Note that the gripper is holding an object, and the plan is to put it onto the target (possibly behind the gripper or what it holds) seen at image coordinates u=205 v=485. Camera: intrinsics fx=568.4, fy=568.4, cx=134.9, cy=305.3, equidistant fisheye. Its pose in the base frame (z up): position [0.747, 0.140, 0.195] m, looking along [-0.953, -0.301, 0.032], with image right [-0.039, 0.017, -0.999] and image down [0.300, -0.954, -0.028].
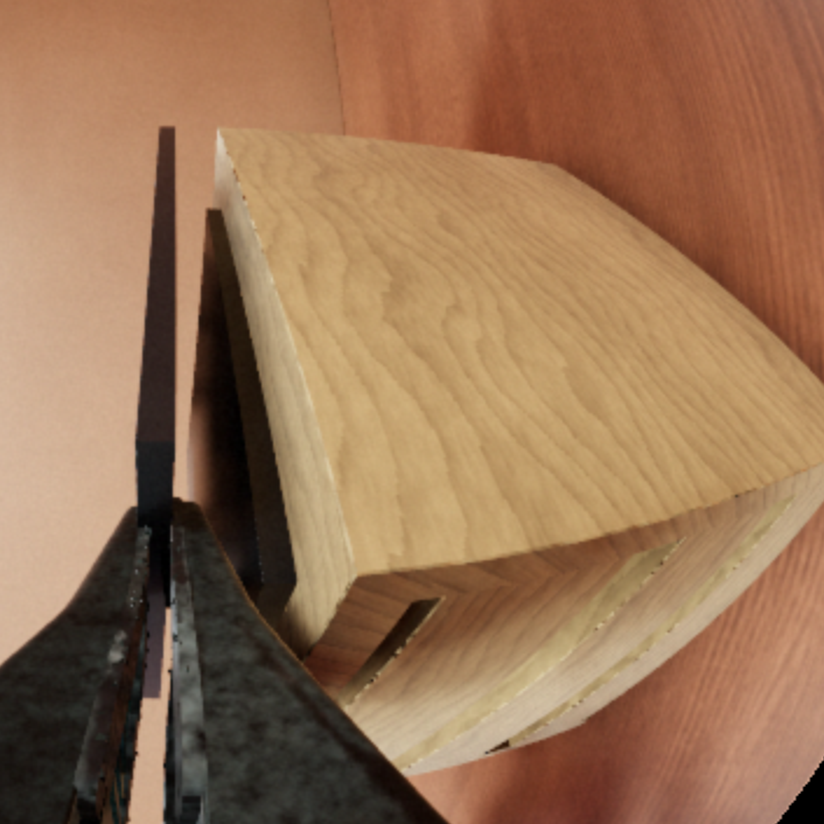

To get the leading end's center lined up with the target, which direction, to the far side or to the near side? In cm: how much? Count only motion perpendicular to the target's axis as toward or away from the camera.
Unclear from this view: probably between 1.00 cm to the near side and 1.30 cm to the far side. I'd look again from closer, or from another side.
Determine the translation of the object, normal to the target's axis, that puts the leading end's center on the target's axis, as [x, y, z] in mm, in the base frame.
[5.5, -23.9, 0.0]
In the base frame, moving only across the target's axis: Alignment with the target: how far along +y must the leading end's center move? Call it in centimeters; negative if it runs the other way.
-2.39
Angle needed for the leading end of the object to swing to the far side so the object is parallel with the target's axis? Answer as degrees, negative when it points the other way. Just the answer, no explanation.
2
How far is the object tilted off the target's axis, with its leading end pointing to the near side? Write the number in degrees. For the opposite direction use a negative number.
2
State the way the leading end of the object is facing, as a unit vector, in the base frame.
[0.02, 0.02, -1.00]
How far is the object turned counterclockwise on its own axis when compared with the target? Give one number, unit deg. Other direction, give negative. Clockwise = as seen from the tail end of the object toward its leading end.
-2
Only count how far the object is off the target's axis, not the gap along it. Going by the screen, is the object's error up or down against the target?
The error is up on the screen.
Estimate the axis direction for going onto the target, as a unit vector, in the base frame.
[0.00, 0.00, -1.00]
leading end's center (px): [171, 401]
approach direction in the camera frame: [1.00, 0.03, -0.03]
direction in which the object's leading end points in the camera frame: [1.00, 0.02, -0.06]
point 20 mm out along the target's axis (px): [134, 483]
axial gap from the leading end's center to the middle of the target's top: 1.05 cm
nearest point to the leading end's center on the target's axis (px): [167, 484]
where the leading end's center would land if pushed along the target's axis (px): [209, 401]
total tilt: 2 degrees
